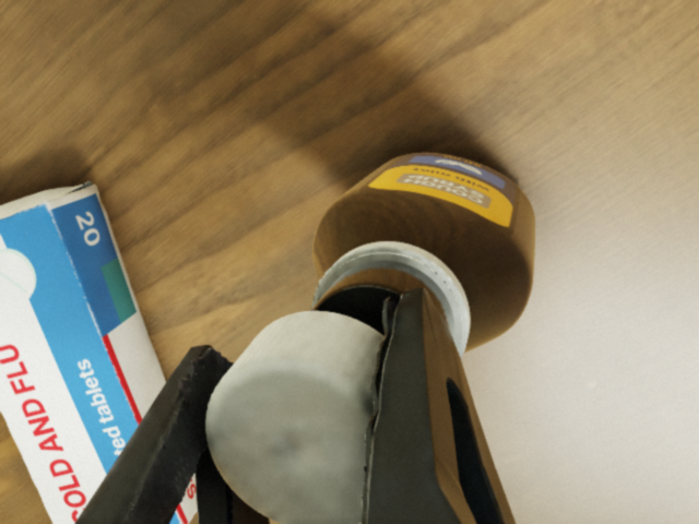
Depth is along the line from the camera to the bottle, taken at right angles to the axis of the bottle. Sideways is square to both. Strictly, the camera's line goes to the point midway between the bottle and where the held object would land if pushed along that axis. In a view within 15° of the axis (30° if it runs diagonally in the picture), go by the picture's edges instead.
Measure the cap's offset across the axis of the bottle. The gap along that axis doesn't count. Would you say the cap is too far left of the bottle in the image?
Yes
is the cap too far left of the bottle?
yes
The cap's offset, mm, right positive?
-2.4 mm
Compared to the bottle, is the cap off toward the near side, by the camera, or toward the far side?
Toward the far side, 5.7 mm.
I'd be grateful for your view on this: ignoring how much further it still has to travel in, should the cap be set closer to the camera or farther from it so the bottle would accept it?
closer
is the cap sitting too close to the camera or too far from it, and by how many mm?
too far from the camera, 5.7 mm
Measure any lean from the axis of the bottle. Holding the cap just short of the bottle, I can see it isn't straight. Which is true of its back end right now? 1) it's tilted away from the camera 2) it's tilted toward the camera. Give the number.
1
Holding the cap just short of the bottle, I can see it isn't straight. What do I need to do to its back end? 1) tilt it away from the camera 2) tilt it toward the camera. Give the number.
2
